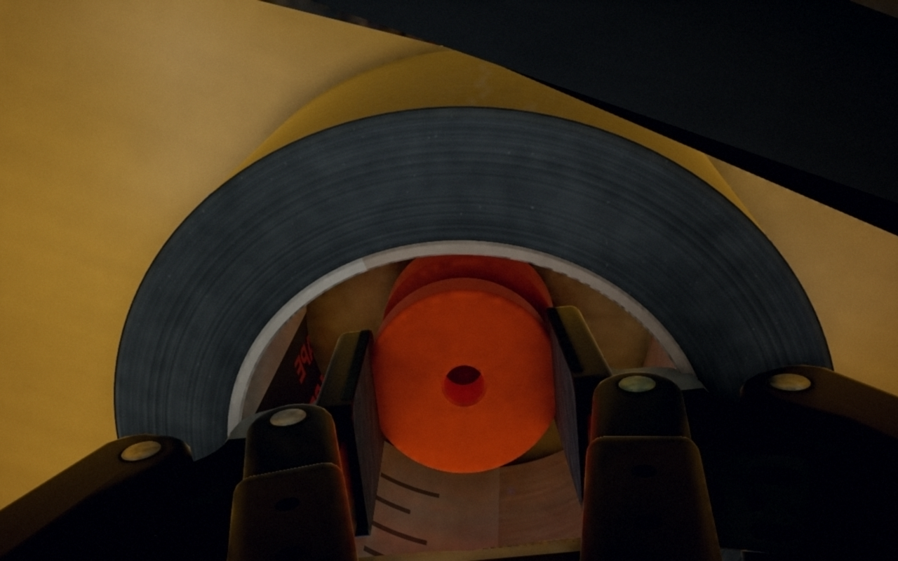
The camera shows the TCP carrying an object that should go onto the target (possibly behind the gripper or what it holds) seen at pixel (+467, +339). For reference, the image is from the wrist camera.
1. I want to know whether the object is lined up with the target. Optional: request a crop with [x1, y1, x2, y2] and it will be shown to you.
[340, 220, 630, 510]
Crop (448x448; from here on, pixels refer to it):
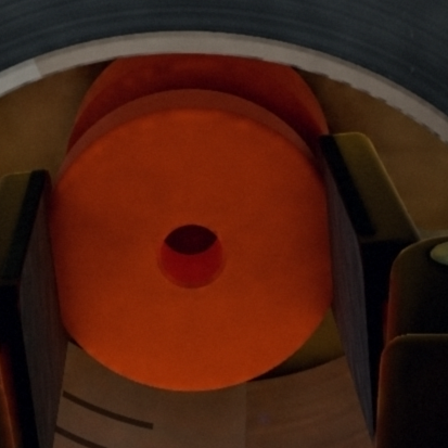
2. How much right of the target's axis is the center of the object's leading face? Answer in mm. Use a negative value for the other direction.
-0.4
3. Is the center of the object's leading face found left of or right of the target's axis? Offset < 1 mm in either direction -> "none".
none
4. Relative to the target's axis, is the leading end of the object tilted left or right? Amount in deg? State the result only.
Left, 3°
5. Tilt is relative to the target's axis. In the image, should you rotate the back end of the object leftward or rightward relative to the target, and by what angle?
Leftward, 3°
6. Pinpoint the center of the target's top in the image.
x=197, y=183
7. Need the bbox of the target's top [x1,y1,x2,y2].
[64, 59, 333, 296]
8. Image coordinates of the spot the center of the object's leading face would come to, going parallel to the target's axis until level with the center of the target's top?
x=194, y=185
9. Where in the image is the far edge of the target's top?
x=185, y=297
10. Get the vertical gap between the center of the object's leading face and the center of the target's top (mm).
10.5 mm
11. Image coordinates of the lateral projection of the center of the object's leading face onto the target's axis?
x=193, y=224
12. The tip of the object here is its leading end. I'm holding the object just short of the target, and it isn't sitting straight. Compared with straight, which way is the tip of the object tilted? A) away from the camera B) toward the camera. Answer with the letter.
A
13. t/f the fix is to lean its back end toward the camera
false
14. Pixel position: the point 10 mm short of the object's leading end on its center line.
x=191, y=255
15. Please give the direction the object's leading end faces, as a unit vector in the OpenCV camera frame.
[-0.01, -0.25, 0.97]
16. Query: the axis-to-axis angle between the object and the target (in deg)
11°
